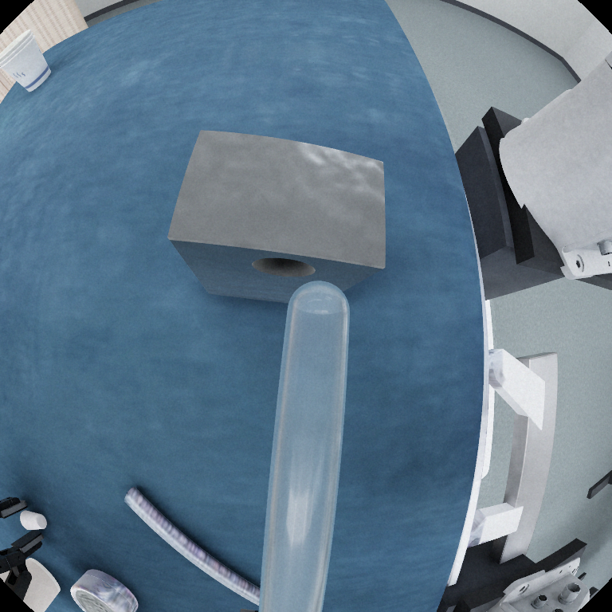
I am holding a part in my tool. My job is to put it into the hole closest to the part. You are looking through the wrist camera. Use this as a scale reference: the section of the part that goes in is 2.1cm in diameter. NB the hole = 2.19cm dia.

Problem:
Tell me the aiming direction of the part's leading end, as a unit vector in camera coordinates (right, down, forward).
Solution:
[0.09, -0.92, 0.38]
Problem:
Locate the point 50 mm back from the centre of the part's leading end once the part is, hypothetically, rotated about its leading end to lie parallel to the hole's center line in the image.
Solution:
(308, 426)
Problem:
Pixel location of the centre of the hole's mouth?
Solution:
(283, 268)
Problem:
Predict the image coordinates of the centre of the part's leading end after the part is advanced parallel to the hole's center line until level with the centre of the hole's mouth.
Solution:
(321, 274)
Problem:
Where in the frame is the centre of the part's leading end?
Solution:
(320, 284)
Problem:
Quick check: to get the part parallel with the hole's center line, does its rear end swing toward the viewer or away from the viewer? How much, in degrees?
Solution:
away, 13°
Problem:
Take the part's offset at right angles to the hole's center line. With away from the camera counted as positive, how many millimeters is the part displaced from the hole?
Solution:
2.9 mm
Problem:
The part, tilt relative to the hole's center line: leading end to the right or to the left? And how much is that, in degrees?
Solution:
right, 1°
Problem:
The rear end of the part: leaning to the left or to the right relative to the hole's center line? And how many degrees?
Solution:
left, 1°
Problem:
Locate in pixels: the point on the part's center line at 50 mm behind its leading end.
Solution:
(308, 432)
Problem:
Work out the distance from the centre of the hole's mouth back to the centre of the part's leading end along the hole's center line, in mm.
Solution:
3.7 mm
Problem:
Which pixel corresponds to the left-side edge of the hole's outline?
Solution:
(252, 265)
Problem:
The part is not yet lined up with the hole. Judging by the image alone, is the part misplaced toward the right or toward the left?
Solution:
Toward the right
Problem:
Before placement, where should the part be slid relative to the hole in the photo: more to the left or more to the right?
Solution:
It should be slid more to the left.
